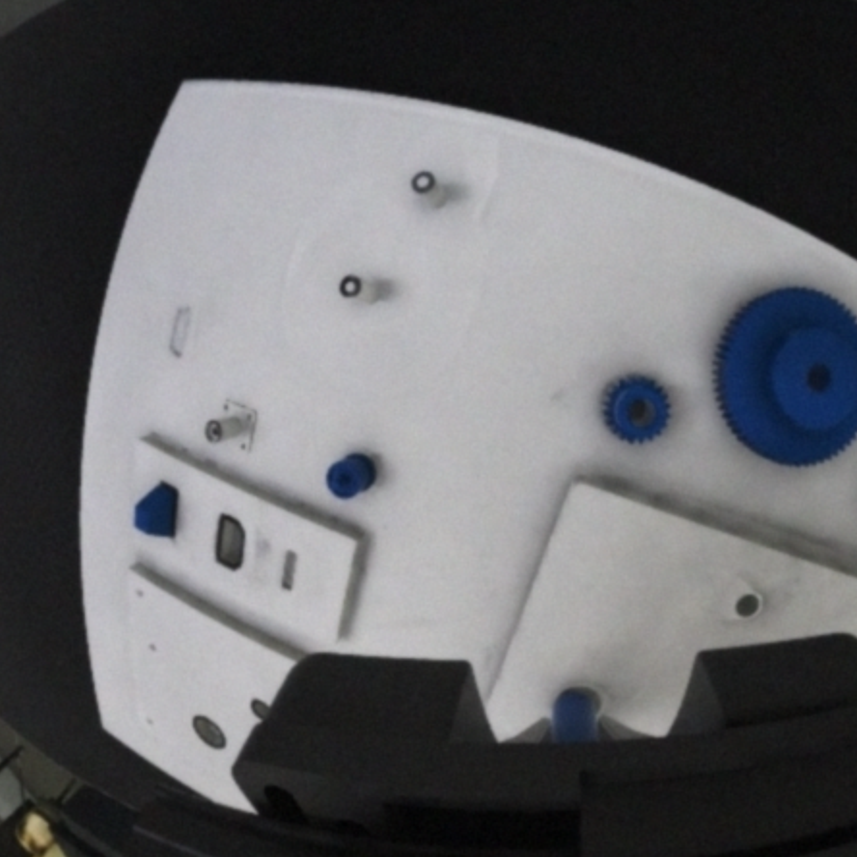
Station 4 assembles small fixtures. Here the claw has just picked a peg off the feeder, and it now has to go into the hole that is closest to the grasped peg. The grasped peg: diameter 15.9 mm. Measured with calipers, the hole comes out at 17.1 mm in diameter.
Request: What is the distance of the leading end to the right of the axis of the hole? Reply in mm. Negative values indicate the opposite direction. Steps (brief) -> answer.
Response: Leading end at [574, 710], hole at [578, 704]
Gap along the axis ≈ 4.1 mm
Pushed straight in, it lands at [573, 703]
Its miss has a component of 4.3 px to the left
Scale that way ≈ 2.65 px/mm
Offset = 4.3 / 2.65 = 1.6 mm
So: -1.6
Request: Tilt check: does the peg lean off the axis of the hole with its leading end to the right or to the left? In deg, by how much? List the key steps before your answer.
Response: Leading end at [574, 710]
20 mm back along its center line: [574, 733]
If it were straight, that would be at [574, 745]
The difference has a component of 0.4 px to the right
At about 2.98 px/mm, that's 0.4 / 2.98 = 0.1 mm
Its rear end leans asin(0.1 / 20) = 0° that way
So: 0°
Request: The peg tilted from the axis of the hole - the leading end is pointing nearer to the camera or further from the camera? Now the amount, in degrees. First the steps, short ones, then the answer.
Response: If it were straight, the peg would be seen about 38° from end-on
It's seen about 24° from end-on
Its rear end leans 38 - 24 = 14° nearer to the camera, so its leading end points further from the camera
So: 14° further
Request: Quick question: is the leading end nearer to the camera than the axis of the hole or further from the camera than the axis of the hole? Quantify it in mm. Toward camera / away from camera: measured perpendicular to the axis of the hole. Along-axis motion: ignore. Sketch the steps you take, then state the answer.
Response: Leading end at [574, 710], hole at [578, 704]
Gap along the axis ≈ 4.1 mm
Pushed straight in, it lands at [573, 703]
Its miss has a component of 1.2 px nearer to the camera
Scale that way ≈ 2.03 px/mm
Offset = 1.2 / 2.03 = 0.6 mm
So: 0.6 mm nearer
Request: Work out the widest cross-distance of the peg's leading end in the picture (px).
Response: 43
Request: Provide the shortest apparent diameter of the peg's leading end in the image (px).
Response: 37
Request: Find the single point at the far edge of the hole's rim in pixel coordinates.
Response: [578, 721]
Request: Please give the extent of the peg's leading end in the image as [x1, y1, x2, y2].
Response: [552, 691, 595, 728]
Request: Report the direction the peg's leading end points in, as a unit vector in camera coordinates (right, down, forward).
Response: [0.01, 0.06, 1.00]
